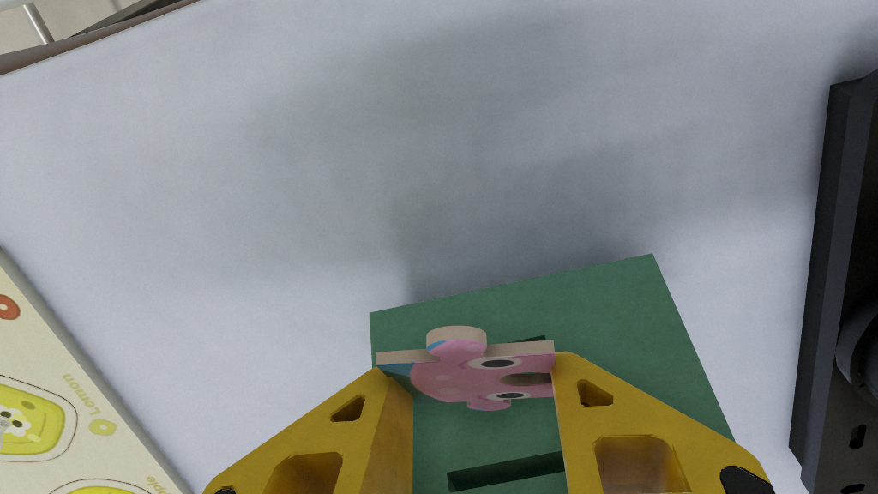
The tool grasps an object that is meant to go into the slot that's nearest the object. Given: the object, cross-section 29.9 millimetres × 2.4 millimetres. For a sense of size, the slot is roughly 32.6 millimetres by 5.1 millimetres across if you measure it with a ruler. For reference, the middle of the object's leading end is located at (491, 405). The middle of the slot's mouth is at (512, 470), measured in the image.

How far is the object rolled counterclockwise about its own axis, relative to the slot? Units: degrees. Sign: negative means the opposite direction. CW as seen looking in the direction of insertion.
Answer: -8.6
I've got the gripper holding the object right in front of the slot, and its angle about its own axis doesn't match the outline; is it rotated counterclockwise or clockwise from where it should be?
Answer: It's rotated 8.6° clockwise from where it should be.
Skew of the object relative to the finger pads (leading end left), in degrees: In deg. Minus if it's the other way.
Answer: -0.1
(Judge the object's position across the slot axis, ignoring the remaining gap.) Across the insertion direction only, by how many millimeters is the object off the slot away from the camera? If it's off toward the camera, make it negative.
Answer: +7 mm
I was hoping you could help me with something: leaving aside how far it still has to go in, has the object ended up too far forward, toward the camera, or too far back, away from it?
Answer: back
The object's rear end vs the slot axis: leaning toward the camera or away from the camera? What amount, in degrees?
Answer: 11.5° toward
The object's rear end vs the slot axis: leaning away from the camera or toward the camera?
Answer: Toward
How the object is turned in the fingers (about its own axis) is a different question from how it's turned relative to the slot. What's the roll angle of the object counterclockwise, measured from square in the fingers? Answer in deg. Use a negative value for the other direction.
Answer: -0.6
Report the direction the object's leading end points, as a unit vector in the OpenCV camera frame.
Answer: [0.19, 0.44, 0.88]
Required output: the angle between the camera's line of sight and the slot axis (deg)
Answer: 19.1
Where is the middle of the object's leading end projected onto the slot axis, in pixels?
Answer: (501, 432)
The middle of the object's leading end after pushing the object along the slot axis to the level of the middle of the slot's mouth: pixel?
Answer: (503, 445)
